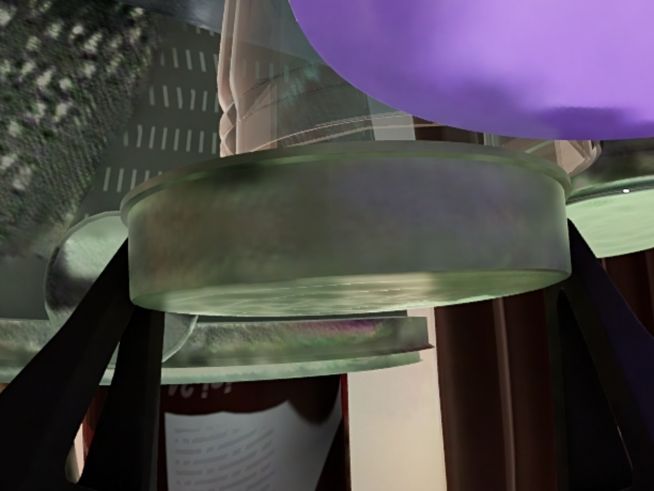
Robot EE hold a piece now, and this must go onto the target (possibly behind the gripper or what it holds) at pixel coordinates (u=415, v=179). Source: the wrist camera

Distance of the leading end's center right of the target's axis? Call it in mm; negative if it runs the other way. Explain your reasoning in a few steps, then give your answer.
Leading end at (346, 215), target at (415, 179)
Gap along the axis ≈ 9.3 mm
Pushed straight on, it lands at (345, 174)
Its miss has a component of 70.1 px left
Scale that way ≈ 4.35 px/mm
Offset = 70.1 / 4.35 = 16.1 mm
Final answer: -16.1

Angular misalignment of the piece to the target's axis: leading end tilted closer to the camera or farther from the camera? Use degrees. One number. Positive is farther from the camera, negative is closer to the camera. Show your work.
If it were straight, the piece would be seen about 79° from end-on
It's seen about 78° from end-on
Its back end leans 79 - 78 = 1° closer to the camera, so its leading end points farther from the camera
Final answer: 1

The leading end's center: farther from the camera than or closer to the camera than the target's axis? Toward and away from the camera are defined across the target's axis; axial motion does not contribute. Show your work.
Leading end at (346, 215), target at (415, 179)
Gap along the axis ≈ 9.3 mm
Pushed straight on, it lands at (345, 174)
Its miss has a component of 8.7 px closer to the camera
Scale that way ≈ 1.07 px/mm
Offset = 8.7 / 1.07 = 8.1 mm
Final answer: closer
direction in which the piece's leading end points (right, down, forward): [-0.06, -0.95, 0.31]
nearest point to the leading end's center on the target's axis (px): (418, 218)
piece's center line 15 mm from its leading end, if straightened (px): (349, 283)
